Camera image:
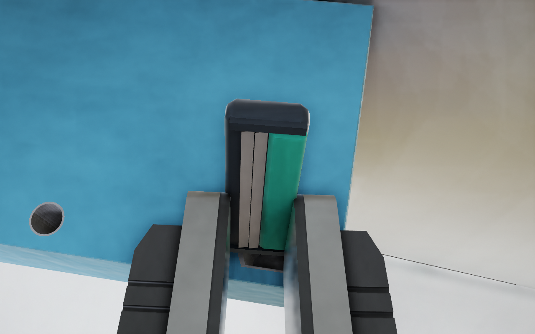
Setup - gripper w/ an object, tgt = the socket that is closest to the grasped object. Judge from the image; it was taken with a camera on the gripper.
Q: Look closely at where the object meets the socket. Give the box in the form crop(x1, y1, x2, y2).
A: crop(100, 70, 340, 310)
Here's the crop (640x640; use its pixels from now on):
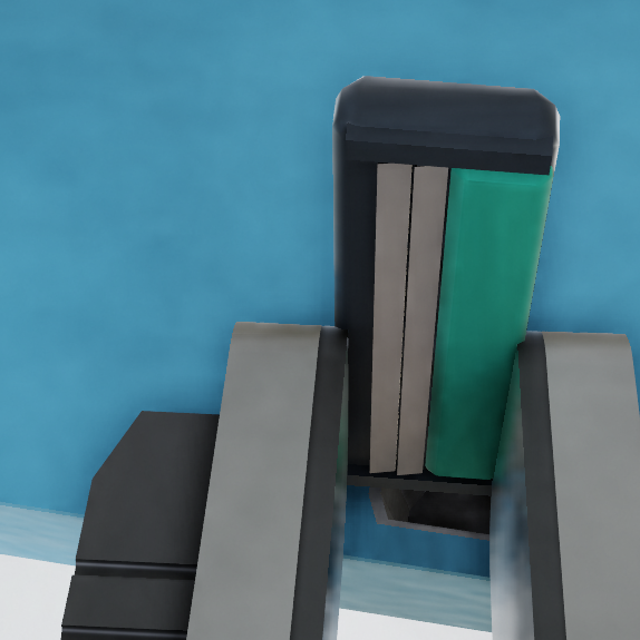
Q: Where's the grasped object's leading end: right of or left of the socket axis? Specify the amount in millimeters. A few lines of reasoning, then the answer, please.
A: Leading end at [419, 461], socket at [472, 486]
Gap along the axis ≈ 5.0 mm
Pushed straight in, it lands at [426, 480]
Its miss has a component of 41.4 px left
Scale that way ≈ 14.04 px/mm
Offset = 41.4 / 14.04 = 2.9 mm
=> left, 2.9 mm
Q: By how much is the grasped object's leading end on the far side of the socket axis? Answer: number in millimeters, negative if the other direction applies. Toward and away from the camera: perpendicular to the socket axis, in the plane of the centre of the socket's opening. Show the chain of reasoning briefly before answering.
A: Leading end at [419, 461], socket at [472, 486]
Gap along the axis ≈ 5.0 mm
Pushed straight in, it lands at [426, 480]
Its miss has a component of 21.3 px away from the camera
Scale that way ≈ 13.6 px/mm
Offset = 21.3 / 13.6 = 1.6 mm
=> 1.6
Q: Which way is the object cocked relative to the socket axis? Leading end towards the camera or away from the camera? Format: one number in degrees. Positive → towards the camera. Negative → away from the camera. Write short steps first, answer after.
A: Leading end at [419, 461]
30 mm back along its center line: [439, 209]
If it were straight, that would be at [358, 306]
The difference has a component of 71.5 px away from the camera
At about 17.35 px/mm, that's 71.5 / 17.35 = 4.1 mm
Its back end leans asin(4.1 / 30) = 8° that way, so its leading end points towards the camera
=> 8
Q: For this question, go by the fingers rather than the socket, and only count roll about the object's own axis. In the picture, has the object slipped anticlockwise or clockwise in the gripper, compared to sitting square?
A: clockwise
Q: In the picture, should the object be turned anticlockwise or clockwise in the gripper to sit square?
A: anticlockwise
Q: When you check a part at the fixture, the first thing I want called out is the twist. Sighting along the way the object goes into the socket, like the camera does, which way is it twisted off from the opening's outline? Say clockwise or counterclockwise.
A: counterclockwise
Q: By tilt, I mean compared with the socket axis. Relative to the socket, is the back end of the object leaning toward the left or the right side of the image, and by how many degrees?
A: Toward the right side, 11 degrees
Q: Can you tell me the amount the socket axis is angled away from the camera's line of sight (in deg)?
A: 15°
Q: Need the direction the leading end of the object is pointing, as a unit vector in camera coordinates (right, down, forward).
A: [-0.05, 0.55, 0.83]
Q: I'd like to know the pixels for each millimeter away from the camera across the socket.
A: 13.7
